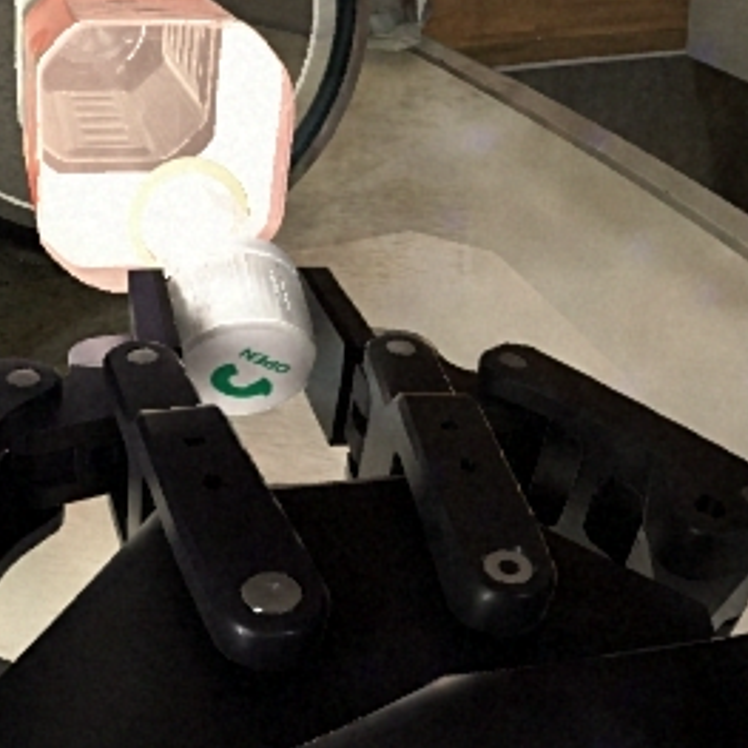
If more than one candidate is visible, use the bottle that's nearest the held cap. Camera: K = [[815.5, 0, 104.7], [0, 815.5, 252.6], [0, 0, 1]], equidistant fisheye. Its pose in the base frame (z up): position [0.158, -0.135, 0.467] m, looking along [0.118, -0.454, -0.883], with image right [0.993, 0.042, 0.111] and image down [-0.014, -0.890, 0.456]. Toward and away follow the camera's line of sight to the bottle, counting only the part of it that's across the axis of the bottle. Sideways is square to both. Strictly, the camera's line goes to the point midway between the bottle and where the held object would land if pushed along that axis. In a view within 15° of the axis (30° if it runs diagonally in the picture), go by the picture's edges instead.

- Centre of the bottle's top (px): (208, 256)
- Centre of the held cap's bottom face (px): (224, 288)
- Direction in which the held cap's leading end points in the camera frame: [-0.03, -0.68, 0.73]
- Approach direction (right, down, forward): [-0.11, -0.46, 0.88]
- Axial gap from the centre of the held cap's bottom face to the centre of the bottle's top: 20 mm
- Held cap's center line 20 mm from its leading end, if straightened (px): (249, 340)
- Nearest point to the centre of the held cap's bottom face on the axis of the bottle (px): (229, 299)
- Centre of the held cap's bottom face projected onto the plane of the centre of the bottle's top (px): (204, 245)
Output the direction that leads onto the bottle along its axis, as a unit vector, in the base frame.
[0.00, 0.00, -1.00]
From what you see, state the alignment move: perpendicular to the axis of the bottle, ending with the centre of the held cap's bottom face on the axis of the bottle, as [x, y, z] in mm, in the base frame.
[1.4, -2.8, 0.0]
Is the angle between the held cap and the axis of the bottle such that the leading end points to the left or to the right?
Right
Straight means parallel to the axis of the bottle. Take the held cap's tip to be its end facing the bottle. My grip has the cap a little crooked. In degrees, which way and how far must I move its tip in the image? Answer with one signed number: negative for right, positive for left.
11°
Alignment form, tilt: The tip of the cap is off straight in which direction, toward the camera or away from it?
The tip is off straight by 12° toward the camera.
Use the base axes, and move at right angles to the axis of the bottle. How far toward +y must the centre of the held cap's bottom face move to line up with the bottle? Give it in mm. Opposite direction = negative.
-3
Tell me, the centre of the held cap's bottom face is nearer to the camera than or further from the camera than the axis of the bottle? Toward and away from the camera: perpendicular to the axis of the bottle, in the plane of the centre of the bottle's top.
Nearer
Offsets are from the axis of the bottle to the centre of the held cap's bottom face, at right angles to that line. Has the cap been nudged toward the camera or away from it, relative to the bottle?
Toward it
